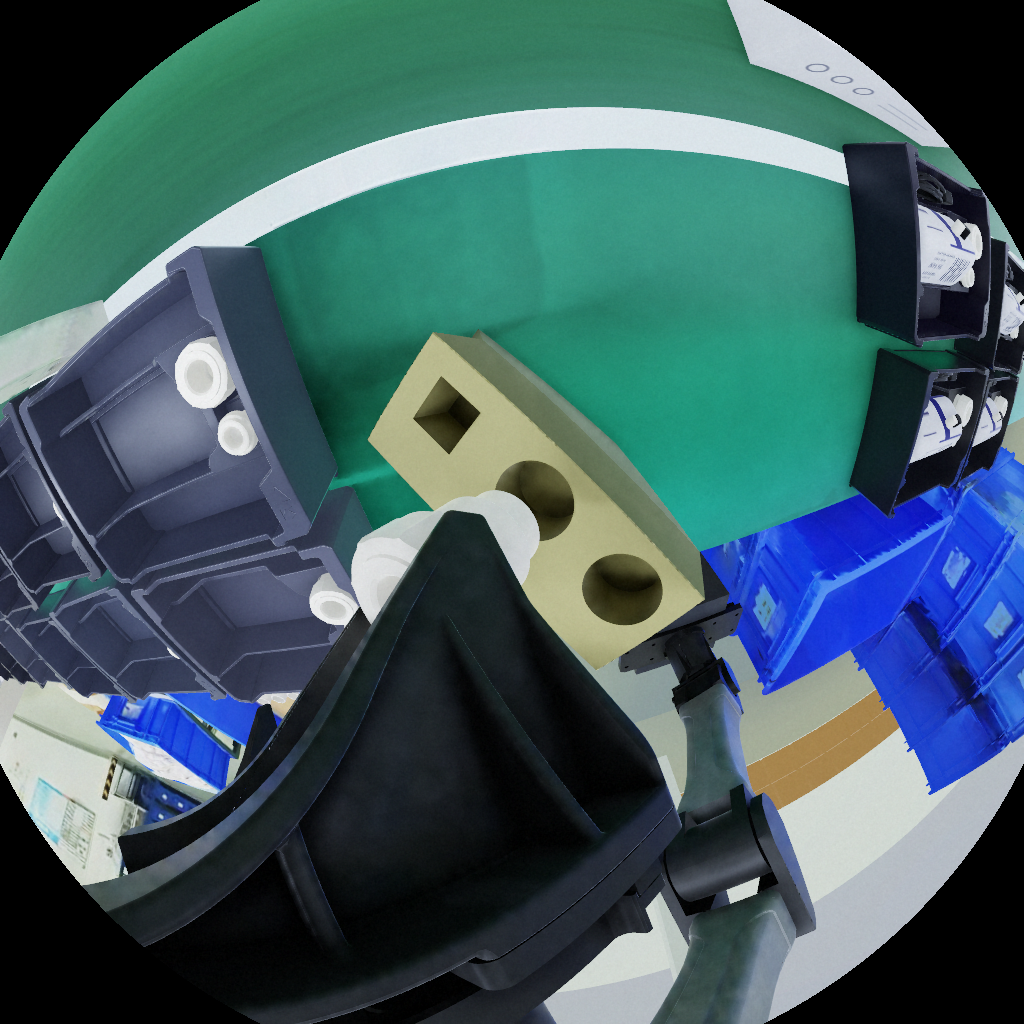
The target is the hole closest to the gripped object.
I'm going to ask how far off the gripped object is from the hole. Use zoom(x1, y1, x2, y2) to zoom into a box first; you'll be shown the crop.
zoom(450, 450, 620, 620)
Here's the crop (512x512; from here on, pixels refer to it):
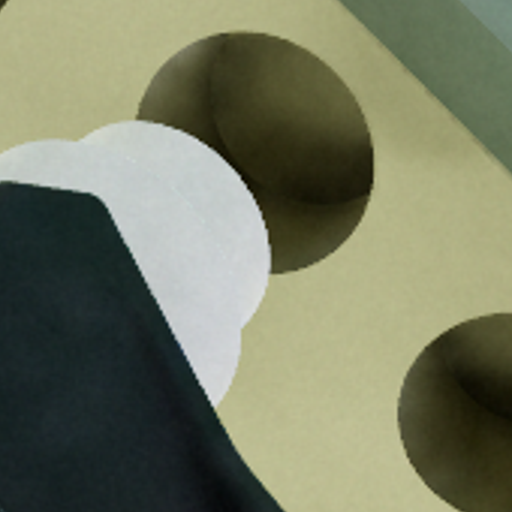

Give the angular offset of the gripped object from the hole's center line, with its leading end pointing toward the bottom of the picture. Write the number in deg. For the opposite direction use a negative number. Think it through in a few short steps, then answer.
Leading end at (159, 235)
10 mm back along its center line: (118, 270)
If it were straight, that would be at (124, 265)
The difference has a component of 6.3 px toward the bottom of the picture
At about 7.95 px/mm, that's 6.3 / 7.95 = 0.8 mm
Its tail end leans asin(0.8 / 10) = 5° that way, so its leading end points toward the top of the picture
Final answer: -5

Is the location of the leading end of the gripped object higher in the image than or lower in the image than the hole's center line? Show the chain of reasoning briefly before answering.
Leading end at (159, 235), hole at (250, 156)
Gap along the axis ≈ 38.6 mm
Pushed straight in, it lands at (260, 146)
Its miss has a component of 11.6 px toward the top of the picture
Scale that way ≈ 6.29 px/mm
Offset = 11.6 / 6.29 = 1.8 mm
Final answer: Higher

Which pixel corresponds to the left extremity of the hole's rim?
(134, 142)

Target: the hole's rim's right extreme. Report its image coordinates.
(374, 172)

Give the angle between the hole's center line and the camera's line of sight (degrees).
26°

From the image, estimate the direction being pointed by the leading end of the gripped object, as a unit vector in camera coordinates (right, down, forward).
[0.45, -0.37, 0.81]

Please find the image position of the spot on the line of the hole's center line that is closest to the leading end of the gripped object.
(147, 247)
